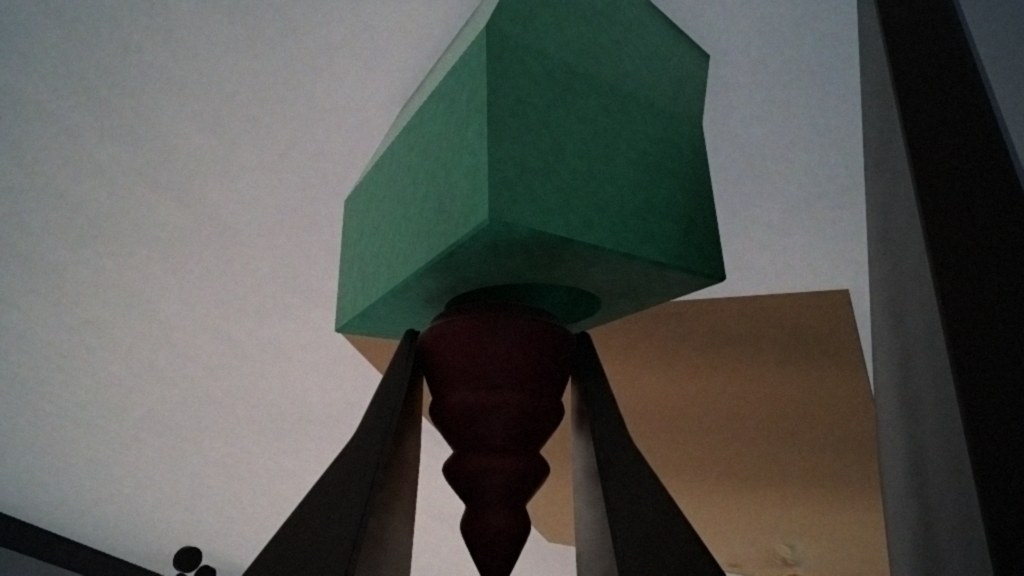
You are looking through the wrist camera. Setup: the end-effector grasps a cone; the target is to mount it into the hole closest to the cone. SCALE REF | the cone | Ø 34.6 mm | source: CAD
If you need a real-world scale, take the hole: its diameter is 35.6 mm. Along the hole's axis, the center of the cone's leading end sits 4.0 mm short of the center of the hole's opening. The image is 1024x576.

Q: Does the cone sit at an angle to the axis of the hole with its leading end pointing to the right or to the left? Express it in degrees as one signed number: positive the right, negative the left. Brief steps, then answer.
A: Leading end at (497, 322)
30 mm back along its center line: (496, 464)
If it were straight, that would be at (500, 465)
The difference has a component of 3.8 px to the left
At about 5.02 px/mm, that's 3.8 / 5.02 = 0.8 mm
Its back end leans asin(0.8 / 30) = 2° that way, so its leading end points to the right
=> 2
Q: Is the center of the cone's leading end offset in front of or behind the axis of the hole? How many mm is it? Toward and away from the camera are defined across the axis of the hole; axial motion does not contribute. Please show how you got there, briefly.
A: Leading end at (497, 322), hole at (523, 309)
Gap along the axis ≈ 4.0 mm
Pushed straight in, it lands at (497, 304)
Its miss has a component of 5.3 px toward the viewer
Scale that way ≈ 1.33 px/mm
Offset = 5.3 / 1.33 = 4.0 mm
=> In front, 4.0 mm
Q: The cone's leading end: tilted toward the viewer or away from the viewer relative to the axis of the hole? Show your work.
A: If it were straight, the cone would be seen about 74° from end-on
It's seen about 70° from end-on
Its back end leans 74 - 70 = 4° toward the viewer, so its leading end points away from the viewer
=> Away
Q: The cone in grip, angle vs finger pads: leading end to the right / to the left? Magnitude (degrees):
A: Left, 1°
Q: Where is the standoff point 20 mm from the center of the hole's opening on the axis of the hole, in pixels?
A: (526, 398)
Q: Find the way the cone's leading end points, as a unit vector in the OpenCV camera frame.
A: [0.00, -0.91, 0.40]
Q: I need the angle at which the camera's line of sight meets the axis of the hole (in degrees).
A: 73°
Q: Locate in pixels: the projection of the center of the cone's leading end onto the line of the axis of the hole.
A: (523, 326)
